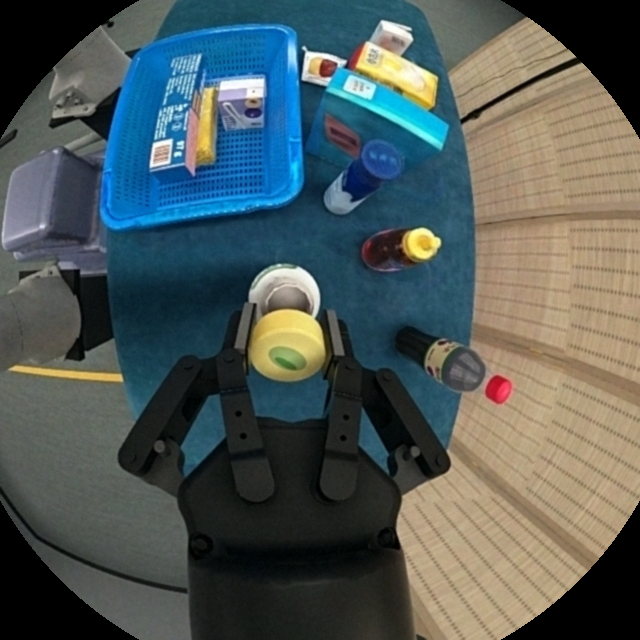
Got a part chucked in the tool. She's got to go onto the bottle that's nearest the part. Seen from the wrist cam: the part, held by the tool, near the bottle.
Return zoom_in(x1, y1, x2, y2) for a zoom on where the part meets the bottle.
zoom_in(200, 250, 330, 380)
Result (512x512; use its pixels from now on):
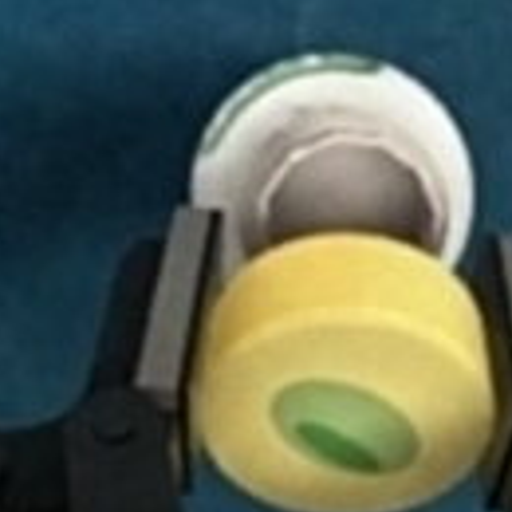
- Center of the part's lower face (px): (345,340)
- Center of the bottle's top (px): (349,228)
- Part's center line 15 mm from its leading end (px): (346,414)
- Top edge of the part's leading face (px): (341,229)
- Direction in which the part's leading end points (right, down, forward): [-0.10, -0.61, 0.78]
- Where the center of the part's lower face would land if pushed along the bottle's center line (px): (330,290)
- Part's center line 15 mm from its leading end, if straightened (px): (354,369)
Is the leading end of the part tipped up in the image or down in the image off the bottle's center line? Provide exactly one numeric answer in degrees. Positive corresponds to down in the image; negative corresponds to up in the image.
-27
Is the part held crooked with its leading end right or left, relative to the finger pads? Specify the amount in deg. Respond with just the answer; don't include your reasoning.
0°
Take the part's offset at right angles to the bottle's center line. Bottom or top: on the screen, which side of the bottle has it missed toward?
bottom
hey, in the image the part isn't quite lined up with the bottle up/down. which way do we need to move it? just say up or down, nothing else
up
